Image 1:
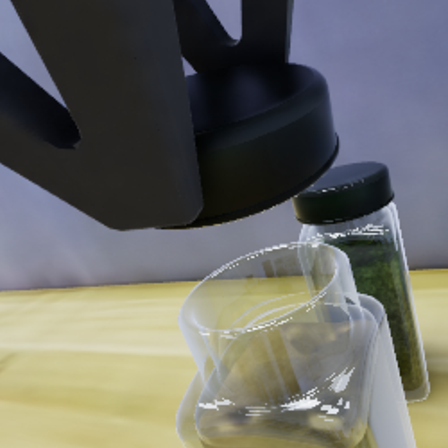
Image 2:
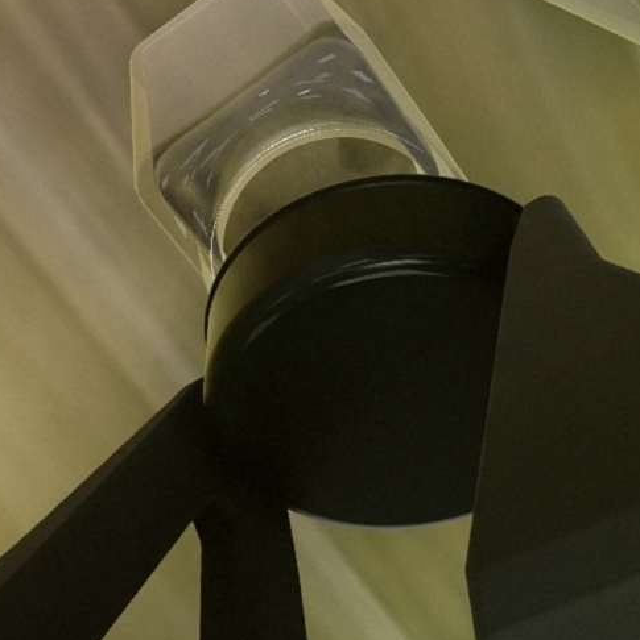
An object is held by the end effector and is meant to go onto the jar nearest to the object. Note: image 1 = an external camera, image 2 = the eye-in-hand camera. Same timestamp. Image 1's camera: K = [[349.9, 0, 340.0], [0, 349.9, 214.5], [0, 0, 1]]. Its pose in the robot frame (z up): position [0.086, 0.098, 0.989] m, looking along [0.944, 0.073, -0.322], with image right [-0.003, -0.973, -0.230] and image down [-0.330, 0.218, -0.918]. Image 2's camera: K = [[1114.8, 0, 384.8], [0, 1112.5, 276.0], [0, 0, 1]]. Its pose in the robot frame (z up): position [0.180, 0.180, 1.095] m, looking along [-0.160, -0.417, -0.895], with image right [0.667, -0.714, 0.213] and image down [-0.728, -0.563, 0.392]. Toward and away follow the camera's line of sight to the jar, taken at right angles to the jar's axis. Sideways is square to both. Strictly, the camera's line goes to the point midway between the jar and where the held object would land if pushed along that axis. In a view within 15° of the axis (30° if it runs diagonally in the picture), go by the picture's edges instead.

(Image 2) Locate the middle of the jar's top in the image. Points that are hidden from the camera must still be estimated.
(339, 250)

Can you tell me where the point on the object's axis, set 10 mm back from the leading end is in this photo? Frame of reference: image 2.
(401, 388)

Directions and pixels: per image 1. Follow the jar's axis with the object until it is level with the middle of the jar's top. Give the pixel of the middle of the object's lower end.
(270, 274)

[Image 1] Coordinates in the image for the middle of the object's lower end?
(231, 161)

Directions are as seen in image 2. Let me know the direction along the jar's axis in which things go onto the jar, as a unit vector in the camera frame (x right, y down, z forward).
[-0.21, -0.39, 0.89]

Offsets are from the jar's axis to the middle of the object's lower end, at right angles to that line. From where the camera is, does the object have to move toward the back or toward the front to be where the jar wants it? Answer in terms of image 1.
front

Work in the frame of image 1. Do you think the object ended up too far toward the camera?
No

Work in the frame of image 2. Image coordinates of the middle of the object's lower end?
(394, 327)

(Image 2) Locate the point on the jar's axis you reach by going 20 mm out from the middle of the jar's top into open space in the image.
(368, 311)

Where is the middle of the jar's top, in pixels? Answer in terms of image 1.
(264, 278)

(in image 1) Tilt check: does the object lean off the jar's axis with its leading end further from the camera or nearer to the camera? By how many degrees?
further, 18°

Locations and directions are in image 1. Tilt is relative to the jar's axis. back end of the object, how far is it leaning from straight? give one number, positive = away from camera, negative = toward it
-18°

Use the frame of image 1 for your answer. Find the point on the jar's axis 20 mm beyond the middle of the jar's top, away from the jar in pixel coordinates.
(234, 192)

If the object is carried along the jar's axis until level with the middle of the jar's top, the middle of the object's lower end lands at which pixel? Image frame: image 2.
(352, 245)
